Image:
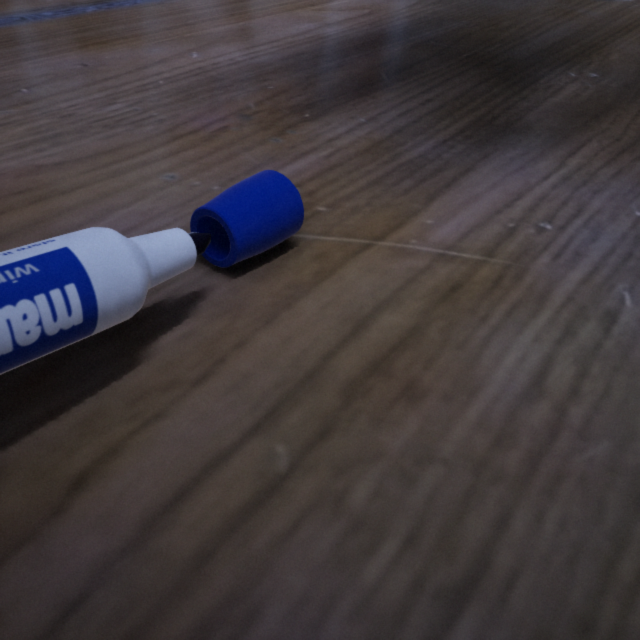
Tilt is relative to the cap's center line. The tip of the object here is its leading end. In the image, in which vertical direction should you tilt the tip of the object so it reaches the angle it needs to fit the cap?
Up
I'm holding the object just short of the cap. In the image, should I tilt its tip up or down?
Up
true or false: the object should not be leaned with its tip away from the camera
true
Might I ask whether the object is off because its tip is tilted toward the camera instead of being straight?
No
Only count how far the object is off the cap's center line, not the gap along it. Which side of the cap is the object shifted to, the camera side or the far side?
The camera side, 8.3 mm.
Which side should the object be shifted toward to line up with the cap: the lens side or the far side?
the far side
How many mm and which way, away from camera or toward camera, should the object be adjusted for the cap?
8.3 mm away from the camera.
